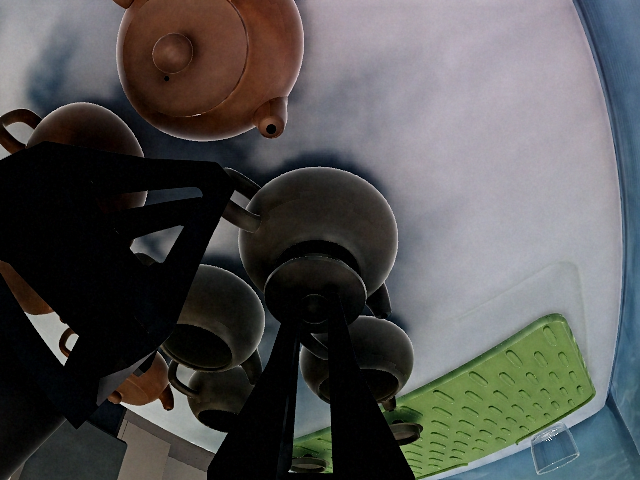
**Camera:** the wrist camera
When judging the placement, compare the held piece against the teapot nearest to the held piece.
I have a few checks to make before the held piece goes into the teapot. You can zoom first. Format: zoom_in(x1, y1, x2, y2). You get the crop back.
zoom_in(240, 190, 380, 330)
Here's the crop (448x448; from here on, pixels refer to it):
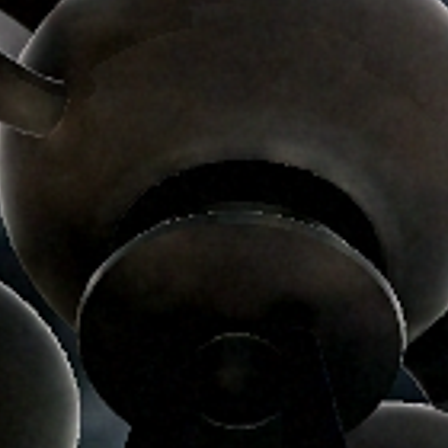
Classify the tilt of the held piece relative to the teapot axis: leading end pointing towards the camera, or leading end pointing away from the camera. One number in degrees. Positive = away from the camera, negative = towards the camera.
1.2
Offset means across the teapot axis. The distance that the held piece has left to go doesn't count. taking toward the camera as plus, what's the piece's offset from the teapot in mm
-2.7 mm
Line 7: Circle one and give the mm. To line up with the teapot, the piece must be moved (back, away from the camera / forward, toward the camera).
Forward, toward the camera, 2.7 mm
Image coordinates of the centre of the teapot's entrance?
[243, 274]
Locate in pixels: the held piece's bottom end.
[242, 302]
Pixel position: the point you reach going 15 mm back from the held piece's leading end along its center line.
[238, 376]
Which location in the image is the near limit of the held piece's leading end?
[246, 198]
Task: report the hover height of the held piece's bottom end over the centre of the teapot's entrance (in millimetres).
3.0
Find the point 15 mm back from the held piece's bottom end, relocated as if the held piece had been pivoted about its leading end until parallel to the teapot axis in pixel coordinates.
[239, 378]
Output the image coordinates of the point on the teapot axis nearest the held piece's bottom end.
[243, 288]
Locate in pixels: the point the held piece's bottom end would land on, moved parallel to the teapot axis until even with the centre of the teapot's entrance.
[243, 288]
